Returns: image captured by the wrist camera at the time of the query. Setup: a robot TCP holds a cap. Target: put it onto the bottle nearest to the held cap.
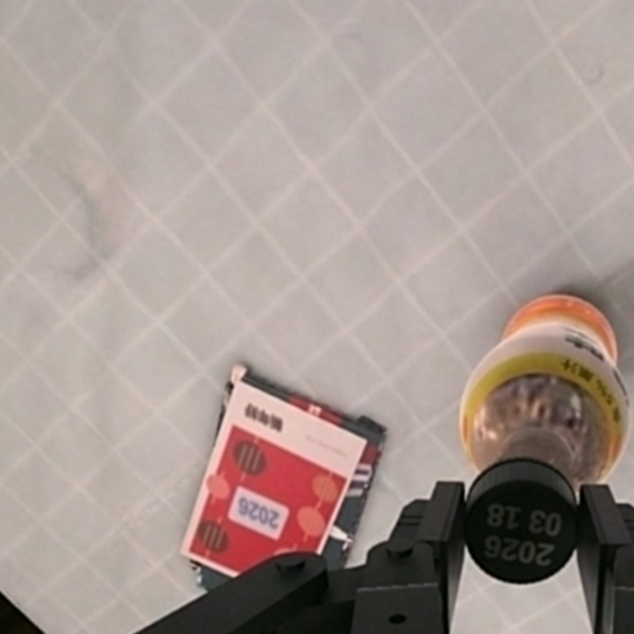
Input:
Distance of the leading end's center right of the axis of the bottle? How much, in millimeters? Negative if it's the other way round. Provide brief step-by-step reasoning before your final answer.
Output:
Leading end at (521, 508), bottle at (531, 483)
Gap along the axis ≈ 21.9 mm
Pushed straight on, it lands at (528, 477)
Its miss has a component of 4.3 px left
Scale that way ≈ 3.28 px/mm
Offset = 4.3 / 3.28 = 1.3 mm
Final answer: -1.3
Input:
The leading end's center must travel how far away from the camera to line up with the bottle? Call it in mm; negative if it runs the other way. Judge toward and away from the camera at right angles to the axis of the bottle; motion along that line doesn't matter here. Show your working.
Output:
Leading end at (521, 508), bottle at (531, 483)
Gap along the axis ≈ 21.9 mm
Pushed straight on, it lands at (528, 477)
Its miss has a component of 5.6 px closer to the camera
Scale that way ≈ 3.0 px/mm
Offset = 5.6 / 3.0 = 1.9 mm
Final answer: 1.9
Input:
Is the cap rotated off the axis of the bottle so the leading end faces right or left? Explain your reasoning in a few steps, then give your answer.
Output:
Leading end at (521, 508)
10 mm back along its center line: (521, 524)
If it were straight, that would be at (517, 526)
The difference has a component of 3.4 px right
At about 3.9 px/mm, that's 3.4 / 3.9 = 0.9 mm
Its tail end leans asin(0.9 / 10) = 5° that way, so its leading end points left
Final answer: left
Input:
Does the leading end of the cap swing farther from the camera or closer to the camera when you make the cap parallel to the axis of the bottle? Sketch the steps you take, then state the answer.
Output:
If it were straight, the cap would be seen about 27° from end-on
It's seen about 23° from end-on
Its tail end leans 27 - 23 = 4° closer to the camera, so its leading end points farther from the camera
Final answer: closer
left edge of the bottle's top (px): (490, 475)
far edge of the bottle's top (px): (523, 519)
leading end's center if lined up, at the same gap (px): (524, 515)
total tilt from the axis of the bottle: 6°
